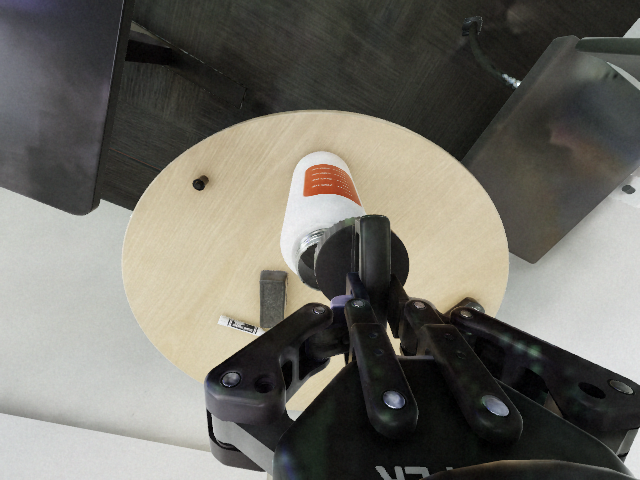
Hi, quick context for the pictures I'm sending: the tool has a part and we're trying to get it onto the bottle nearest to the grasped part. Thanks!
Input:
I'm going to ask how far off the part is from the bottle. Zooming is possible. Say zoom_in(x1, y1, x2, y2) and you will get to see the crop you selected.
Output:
zoom_in(270, 200, 500, 430)
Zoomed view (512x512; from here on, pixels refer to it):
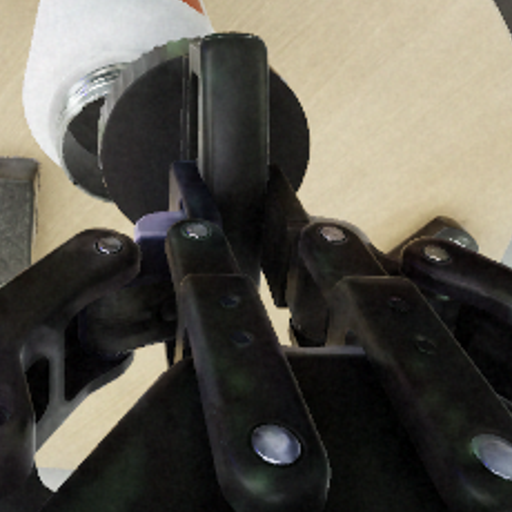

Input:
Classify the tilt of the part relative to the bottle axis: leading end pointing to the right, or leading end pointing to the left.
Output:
left

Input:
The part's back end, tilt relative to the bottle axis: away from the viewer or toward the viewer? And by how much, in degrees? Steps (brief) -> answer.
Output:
If it were straight, the part would be seen about 36° from end-on
It's seen about 23° from end-on
Its back end leans 36 - 23 = 13° toward the viewer, so its leading end points away from the viewer
Answer: toward, 13 degrees

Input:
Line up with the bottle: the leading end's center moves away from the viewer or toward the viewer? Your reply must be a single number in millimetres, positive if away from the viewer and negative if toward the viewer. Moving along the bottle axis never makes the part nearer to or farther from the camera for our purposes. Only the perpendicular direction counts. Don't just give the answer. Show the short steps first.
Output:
Leading end at [195, 131], bottle at [131, 150]
Gap along the axis ≈ 13.6 mm
Pushed straight on, it lands at [190, 110]
Its miss has a component of 31.3 px toward the viewer
Scale that way ≈ 2.16 px/mm
Offset = 31.3 / 2.16 = 14.5 mm
Answer: 14.5

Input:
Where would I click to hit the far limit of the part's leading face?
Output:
[207, 217]

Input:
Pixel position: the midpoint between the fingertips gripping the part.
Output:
[222, 194]

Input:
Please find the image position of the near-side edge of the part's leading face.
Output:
[181, 36]

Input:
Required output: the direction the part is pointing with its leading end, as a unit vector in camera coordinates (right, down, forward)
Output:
[-0.02, -0.29, 0.96]

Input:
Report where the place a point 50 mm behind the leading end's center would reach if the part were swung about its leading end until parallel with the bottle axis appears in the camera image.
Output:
[219, 232]
